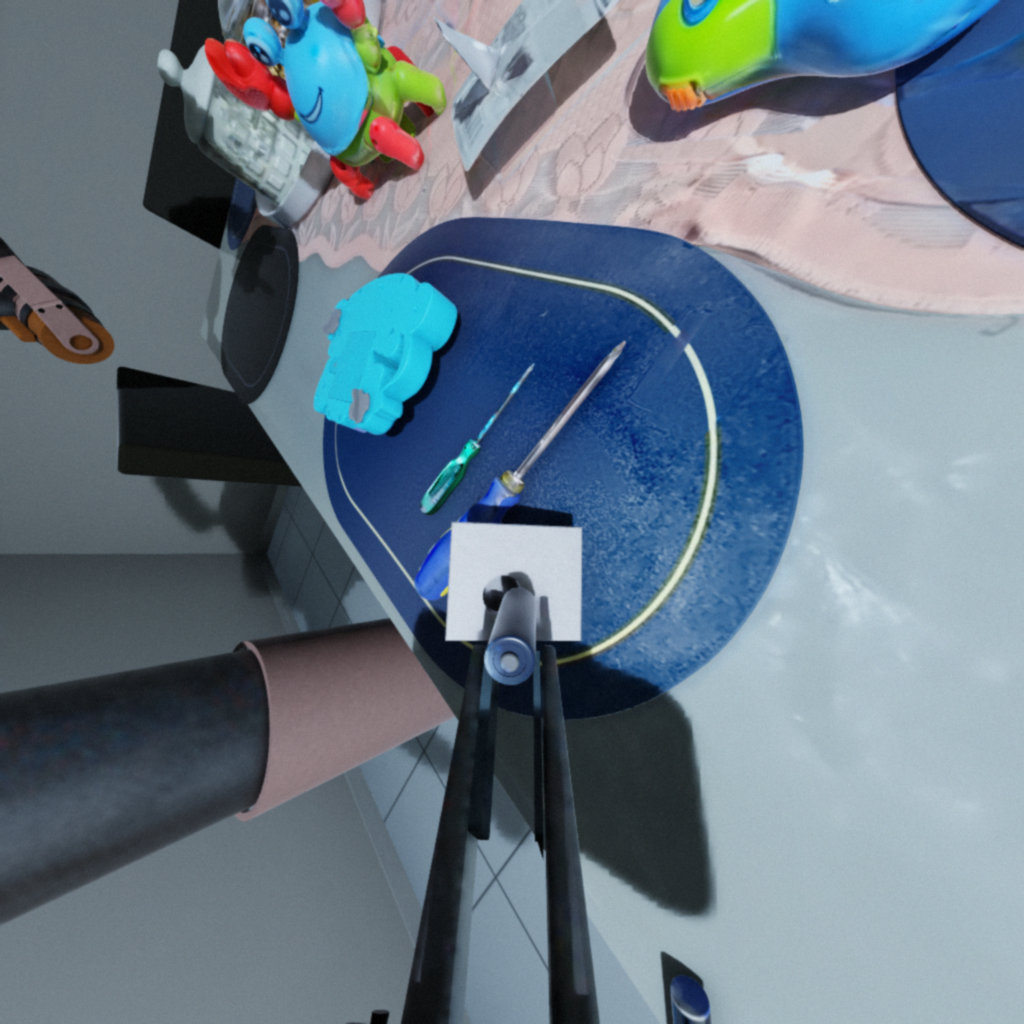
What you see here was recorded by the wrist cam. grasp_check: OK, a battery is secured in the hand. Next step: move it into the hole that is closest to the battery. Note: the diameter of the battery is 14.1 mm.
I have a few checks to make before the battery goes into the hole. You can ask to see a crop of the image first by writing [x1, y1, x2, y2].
[450, 540, 580, 670]
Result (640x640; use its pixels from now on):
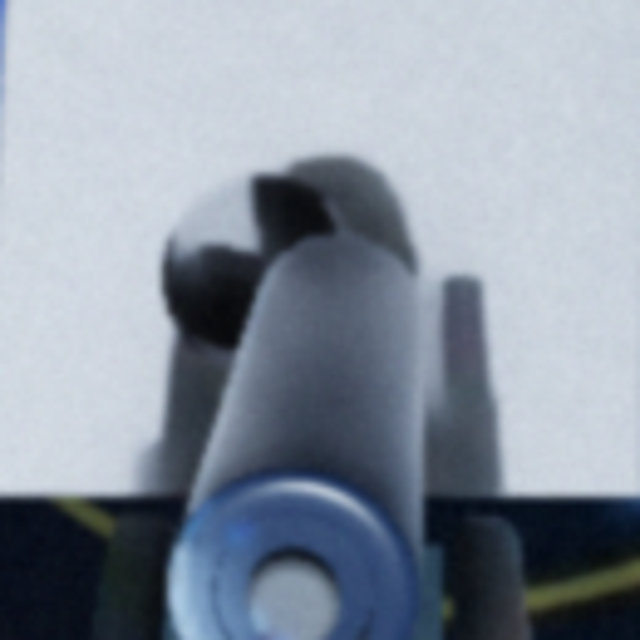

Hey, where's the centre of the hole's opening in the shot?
[261, 274]

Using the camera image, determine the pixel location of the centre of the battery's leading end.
[339, 314]

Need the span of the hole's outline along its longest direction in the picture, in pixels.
203 px

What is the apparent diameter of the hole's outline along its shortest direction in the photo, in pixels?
196 px

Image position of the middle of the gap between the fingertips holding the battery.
[319, 603]

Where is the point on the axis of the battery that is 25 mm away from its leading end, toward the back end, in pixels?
[320, 428]

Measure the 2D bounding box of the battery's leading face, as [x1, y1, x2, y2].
[255, 231, 423, 396]

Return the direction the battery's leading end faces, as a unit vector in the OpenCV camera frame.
[0.07, -0.05, 1.00]

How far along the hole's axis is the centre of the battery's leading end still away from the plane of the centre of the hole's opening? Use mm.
Can't tell exactly from nearly end-on: roughly 3 to 19 mm. A look from the side would settle it.

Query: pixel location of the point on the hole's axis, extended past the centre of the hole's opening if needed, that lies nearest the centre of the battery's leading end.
[268, 284]

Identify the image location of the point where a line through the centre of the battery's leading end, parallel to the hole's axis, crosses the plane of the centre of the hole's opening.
[328, 303]

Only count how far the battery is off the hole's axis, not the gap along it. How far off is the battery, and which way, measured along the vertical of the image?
3 mm toward the bottom

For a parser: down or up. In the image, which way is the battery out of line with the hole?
down

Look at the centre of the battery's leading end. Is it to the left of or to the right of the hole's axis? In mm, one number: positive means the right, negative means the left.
6

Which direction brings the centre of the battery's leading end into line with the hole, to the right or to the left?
Left

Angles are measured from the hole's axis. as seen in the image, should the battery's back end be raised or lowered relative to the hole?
it should be raised.

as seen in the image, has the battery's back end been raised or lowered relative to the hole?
it's been lowered.

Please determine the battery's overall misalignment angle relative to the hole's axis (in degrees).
15 deg
